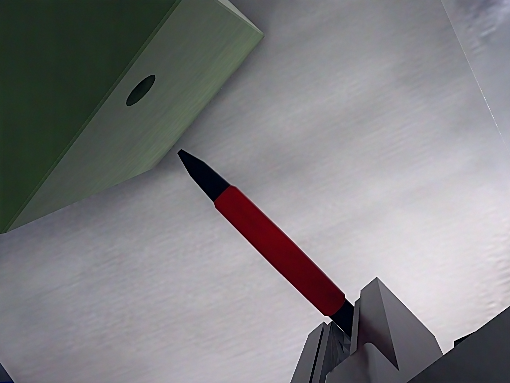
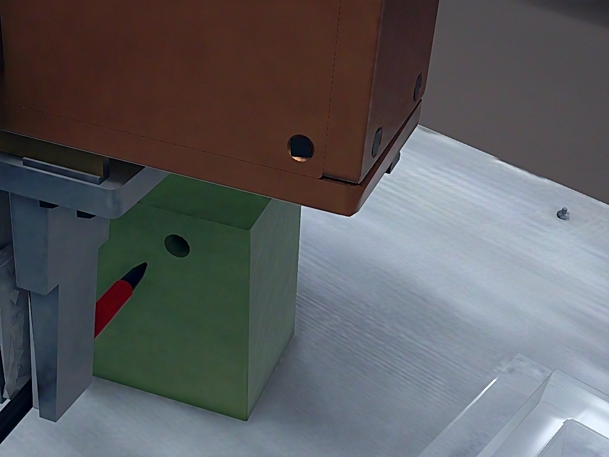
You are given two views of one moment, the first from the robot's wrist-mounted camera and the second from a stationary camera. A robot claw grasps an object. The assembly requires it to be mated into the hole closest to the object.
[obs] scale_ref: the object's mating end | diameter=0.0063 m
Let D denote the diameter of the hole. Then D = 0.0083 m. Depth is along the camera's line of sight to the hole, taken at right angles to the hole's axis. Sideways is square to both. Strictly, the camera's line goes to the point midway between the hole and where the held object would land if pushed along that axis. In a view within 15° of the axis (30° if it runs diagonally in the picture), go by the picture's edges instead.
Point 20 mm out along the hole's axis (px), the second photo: [146, 285]
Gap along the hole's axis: 14.3 mm
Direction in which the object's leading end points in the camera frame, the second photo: [0.35, -0.51, 0.79]
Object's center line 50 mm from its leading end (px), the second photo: [46, 375]

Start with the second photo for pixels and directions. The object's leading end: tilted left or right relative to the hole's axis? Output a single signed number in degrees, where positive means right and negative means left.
2
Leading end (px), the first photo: [179, 151]
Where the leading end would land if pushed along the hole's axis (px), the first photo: [126, 102]
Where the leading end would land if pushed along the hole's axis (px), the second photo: [167, 236]
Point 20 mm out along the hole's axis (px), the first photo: [213, 158]

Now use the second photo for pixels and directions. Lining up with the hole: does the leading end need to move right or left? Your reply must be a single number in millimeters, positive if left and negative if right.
-3.9

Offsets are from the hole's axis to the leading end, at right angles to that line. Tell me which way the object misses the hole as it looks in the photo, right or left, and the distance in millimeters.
Left, 3.9 millimeters
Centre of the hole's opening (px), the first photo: [140, 90]
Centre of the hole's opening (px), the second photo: [176, 246]
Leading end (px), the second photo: [145, 264]
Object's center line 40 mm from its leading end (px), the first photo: [321, 292]

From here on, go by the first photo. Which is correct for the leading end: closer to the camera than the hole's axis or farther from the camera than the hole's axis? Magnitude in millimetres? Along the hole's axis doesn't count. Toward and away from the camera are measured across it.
Closer, 1.7 mm

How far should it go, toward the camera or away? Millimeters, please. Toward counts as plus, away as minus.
-1.7 mm

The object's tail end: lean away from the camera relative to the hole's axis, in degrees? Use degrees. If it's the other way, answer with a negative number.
-1
